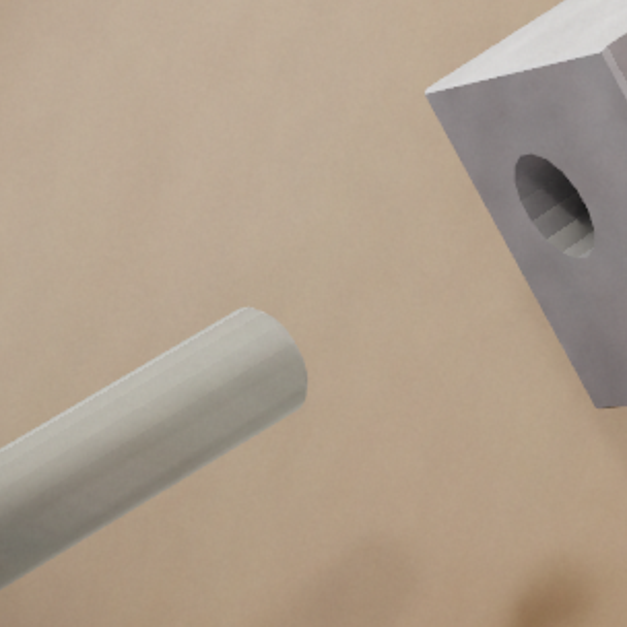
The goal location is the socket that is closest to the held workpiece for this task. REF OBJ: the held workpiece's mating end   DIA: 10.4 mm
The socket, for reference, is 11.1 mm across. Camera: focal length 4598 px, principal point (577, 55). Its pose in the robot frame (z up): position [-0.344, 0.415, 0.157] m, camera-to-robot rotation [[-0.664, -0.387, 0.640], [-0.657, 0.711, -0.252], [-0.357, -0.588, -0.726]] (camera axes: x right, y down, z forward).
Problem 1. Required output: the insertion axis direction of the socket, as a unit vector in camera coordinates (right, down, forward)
[0.74, -0.48, 0.48]
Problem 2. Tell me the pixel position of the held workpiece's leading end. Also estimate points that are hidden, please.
(278, 353)
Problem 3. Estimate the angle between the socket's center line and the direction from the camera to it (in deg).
63°
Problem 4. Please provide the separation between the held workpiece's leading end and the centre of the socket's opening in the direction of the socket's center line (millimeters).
31 mm
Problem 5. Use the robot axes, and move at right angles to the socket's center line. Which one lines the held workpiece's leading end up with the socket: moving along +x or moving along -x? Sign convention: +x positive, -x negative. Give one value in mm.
-4
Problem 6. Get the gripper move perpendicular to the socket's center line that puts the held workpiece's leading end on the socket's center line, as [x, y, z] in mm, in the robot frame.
[-3.5, 0.1, -0.4]
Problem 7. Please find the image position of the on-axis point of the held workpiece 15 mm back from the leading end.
(147, 431)
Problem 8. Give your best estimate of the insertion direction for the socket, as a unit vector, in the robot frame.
[0.00, -0.94, -0.33]
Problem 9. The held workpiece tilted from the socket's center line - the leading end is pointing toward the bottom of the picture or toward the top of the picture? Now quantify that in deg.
Down, 2°
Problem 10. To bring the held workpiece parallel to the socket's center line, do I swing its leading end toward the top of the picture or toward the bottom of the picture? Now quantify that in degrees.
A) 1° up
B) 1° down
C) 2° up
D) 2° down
C
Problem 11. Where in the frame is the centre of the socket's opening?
(554, 206)
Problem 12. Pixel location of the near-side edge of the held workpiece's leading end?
(299, 339)
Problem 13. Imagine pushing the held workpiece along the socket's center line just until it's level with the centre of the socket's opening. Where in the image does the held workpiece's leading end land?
(528, 187)
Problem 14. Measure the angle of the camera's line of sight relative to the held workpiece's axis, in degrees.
65°
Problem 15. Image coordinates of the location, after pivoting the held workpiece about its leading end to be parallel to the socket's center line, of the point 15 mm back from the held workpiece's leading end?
(149, 438)
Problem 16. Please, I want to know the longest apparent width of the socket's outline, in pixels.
118 px
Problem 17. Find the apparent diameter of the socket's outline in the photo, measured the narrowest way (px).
54 px
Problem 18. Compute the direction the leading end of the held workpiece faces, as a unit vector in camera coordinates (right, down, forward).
[0.75, -0.43, 0.50]
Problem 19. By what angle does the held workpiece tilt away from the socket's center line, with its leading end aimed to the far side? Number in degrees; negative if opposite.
+2
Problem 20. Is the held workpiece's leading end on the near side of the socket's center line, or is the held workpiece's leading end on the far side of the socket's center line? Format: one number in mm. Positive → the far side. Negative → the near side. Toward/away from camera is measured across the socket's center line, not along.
+2
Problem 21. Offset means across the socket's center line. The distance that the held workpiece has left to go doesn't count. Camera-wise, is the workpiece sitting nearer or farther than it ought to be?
farther
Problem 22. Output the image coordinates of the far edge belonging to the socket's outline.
(531, 221)
